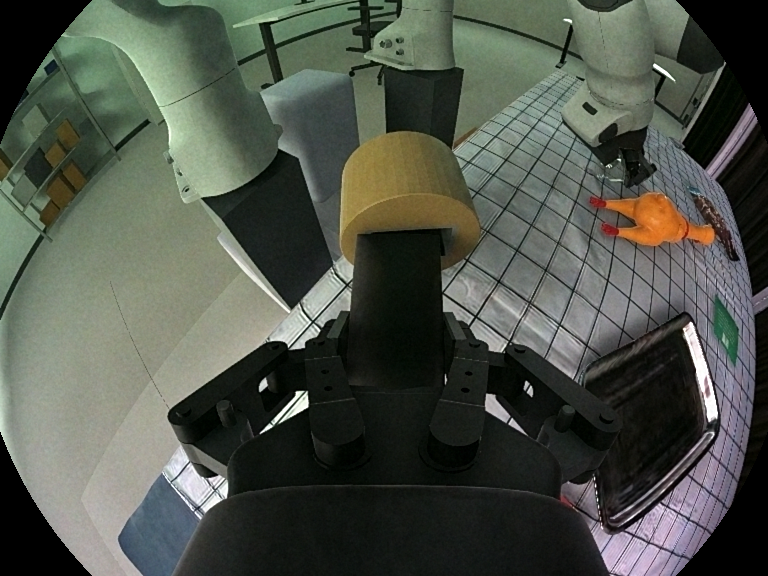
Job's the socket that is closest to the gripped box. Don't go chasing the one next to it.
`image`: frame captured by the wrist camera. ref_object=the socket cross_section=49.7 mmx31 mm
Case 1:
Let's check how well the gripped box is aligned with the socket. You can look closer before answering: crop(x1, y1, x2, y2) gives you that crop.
crop(300, 160, 530, 390)
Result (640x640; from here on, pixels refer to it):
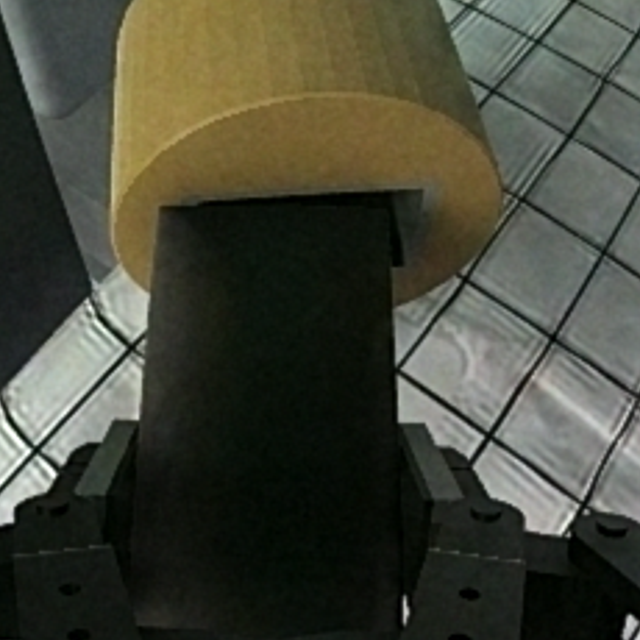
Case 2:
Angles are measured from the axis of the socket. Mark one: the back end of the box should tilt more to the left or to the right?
right
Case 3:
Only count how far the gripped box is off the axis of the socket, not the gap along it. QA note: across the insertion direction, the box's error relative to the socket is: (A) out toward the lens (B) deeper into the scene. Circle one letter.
A
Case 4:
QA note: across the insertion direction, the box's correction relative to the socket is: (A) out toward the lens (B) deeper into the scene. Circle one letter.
B
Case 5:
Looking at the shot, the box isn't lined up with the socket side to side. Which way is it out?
Left
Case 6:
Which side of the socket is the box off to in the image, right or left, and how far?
Left, 8 mm
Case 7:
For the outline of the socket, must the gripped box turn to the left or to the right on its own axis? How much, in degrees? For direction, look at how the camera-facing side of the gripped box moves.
1 degree right
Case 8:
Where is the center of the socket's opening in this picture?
(310, 235)
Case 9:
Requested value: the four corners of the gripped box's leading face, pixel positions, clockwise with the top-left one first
(157, 202), (389, 204), (374, 279), (173, 277)
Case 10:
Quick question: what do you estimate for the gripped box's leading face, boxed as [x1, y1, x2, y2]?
[157, 202, 389, 279]
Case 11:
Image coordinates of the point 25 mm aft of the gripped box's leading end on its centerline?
(272, 342)
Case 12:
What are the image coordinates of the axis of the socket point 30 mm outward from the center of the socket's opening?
(326, 352)
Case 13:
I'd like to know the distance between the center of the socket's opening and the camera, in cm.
18.0 cm
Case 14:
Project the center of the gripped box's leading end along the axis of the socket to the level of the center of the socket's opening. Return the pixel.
(272, 231)
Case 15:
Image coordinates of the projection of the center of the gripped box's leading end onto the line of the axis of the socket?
(311, 246)
